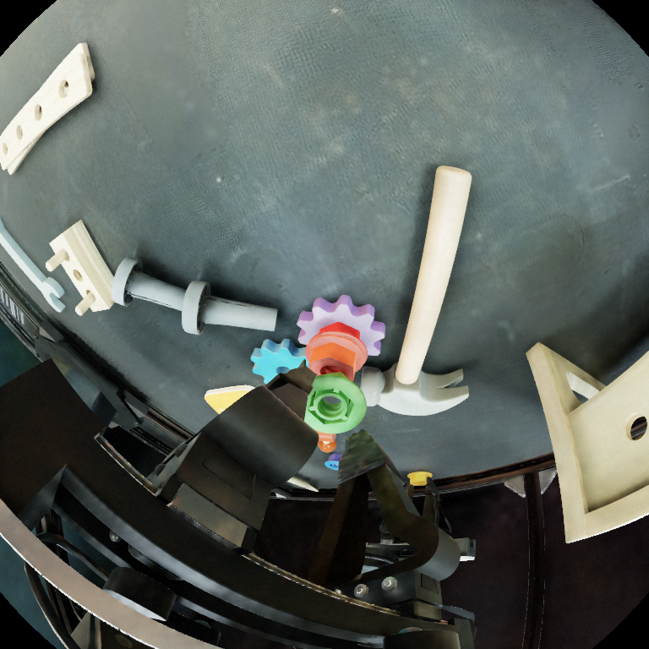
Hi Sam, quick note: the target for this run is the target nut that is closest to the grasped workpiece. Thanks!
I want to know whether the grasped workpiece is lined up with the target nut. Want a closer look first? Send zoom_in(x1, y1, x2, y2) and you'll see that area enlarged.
zoom_in(290, 330, 390, 430)
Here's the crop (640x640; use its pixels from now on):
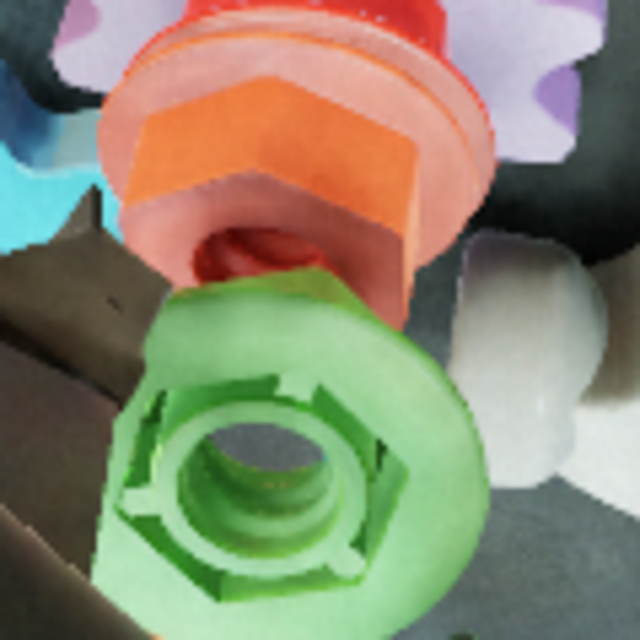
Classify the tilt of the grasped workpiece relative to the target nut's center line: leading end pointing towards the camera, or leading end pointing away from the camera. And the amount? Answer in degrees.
Away, 25 deg
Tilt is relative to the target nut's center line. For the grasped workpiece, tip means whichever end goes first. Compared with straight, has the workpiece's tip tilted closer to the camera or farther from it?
Farther from the camera.
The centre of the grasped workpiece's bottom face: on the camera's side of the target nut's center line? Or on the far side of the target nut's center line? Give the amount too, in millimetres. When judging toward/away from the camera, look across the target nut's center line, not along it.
Far side, 0.1 mm
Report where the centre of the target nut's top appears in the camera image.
[262, 275]
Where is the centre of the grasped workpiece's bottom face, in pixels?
[273, 405]
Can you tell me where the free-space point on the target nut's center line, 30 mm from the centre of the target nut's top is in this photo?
[198, 585]
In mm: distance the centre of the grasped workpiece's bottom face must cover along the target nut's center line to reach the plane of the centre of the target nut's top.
12.6 mm
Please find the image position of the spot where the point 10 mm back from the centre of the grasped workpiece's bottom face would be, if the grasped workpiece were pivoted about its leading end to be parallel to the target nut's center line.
[253, 510]
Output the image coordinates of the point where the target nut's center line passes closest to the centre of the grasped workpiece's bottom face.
[237, 397]
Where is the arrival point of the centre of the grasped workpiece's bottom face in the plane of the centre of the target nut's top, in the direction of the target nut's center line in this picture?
[296, 282]
